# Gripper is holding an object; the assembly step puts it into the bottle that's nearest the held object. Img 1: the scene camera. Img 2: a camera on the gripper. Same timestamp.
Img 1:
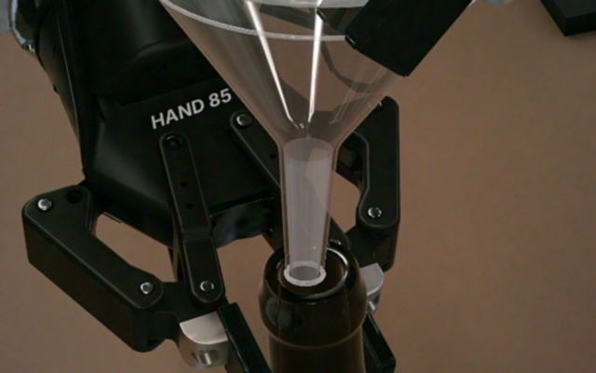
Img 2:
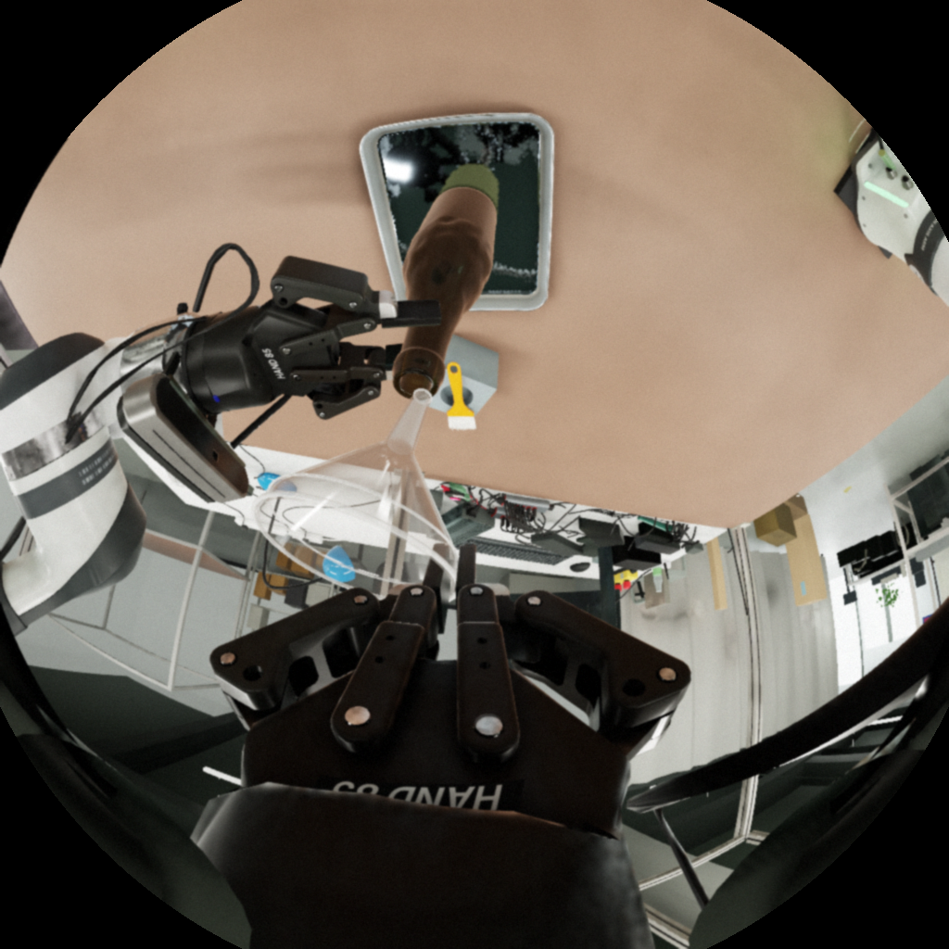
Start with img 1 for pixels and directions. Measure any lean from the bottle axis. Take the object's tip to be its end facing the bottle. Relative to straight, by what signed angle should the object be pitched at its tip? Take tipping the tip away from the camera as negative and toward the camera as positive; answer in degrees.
-10°
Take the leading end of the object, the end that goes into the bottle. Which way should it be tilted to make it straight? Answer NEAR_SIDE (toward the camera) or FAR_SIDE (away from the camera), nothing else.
FAR_SIDE
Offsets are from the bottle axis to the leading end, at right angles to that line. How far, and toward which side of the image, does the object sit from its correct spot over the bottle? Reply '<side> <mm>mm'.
left 1.9mm
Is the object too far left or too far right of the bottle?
left
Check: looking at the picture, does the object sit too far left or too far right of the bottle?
Too far left
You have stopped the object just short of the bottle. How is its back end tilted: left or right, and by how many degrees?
Right, 4°
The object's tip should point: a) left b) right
b
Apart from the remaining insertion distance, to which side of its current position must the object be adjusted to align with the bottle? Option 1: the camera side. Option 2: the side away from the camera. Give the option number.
2
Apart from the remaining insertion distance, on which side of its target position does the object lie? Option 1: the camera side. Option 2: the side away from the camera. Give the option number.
1
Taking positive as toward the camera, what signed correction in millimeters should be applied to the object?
-6.5 mm
